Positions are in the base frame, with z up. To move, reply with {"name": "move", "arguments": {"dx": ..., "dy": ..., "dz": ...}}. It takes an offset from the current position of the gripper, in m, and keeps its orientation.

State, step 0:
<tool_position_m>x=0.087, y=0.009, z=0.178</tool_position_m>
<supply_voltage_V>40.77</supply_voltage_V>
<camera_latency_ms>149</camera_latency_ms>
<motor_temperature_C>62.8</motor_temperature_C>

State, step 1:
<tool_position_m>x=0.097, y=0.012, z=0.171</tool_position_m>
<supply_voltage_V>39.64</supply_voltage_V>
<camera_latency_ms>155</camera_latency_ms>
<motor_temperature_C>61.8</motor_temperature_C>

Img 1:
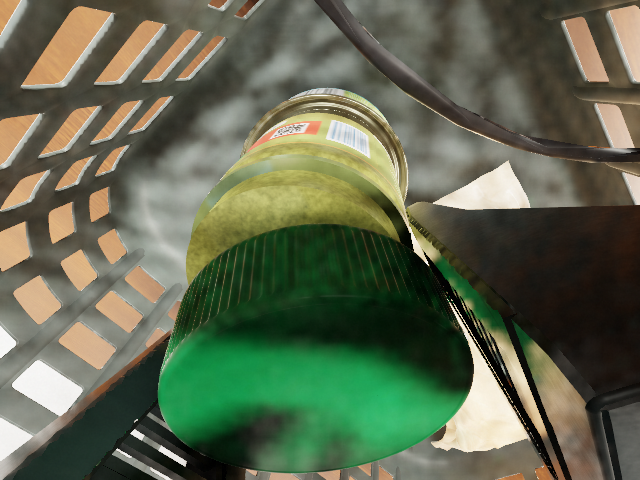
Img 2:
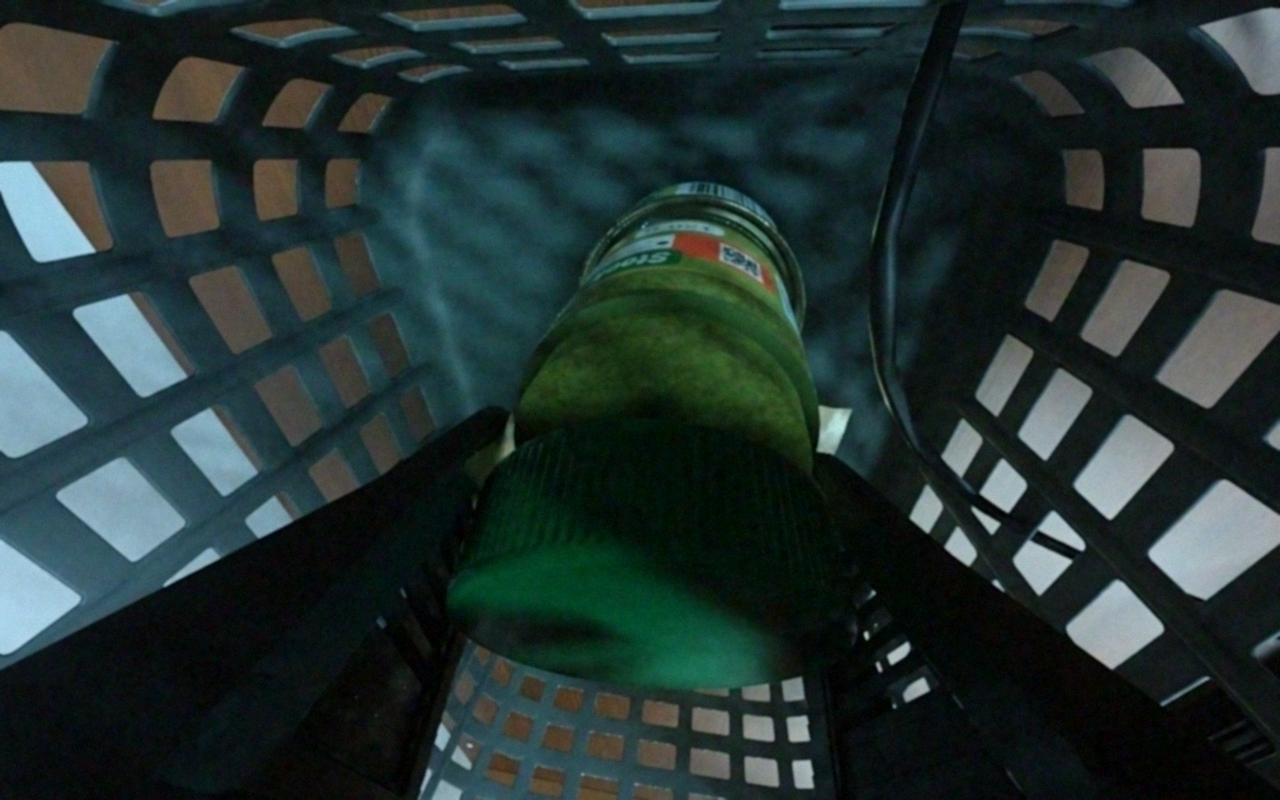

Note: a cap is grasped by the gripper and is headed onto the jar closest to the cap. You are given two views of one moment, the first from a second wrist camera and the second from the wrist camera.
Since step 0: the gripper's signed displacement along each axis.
x=0.010, y=0.003, z=-0.007

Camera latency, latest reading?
155 ms

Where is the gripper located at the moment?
x=0.097, y=0.012, z=0.171

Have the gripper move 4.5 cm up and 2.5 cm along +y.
{"name": "move", "arguments": {"dx": 0.000, "dy": 0.025, "dz": 0.045}}
